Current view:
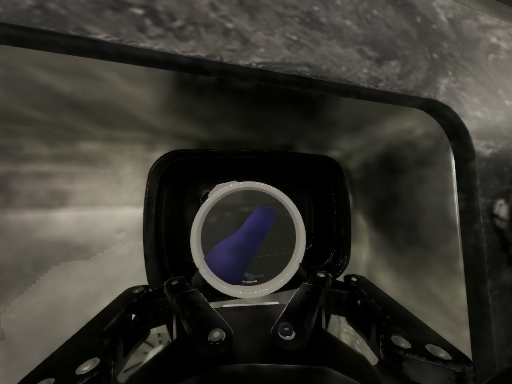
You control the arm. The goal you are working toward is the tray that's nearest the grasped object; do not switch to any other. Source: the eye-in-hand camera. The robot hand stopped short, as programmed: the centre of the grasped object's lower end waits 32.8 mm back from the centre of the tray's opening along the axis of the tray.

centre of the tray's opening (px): (262,220)
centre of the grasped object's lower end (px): (246,239)
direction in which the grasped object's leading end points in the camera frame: [-0.04, 0.05, 1.00]
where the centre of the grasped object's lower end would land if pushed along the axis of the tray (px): (241,232)
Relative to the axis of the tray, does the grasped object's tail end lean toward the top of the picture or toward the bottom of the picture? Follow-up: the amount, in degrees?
1 degree down
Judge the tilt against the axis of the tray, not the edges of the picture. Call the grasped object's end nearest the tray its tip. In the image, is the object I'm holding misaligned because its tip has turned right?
Yes
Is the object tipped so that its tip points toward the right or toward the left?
Its tip points toward the right.
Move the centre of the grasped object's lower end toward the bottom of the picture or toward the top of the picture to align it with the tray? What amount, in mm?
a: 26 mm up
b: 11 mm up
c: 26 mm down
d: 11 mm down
b
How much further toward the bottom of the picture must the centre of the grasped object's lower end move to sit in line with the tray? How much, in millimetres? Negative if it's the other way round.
-11
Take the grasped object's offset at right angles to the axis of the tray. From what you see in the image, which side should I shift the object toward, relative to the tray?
The right
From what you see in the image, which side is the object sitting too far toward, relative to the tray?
The left
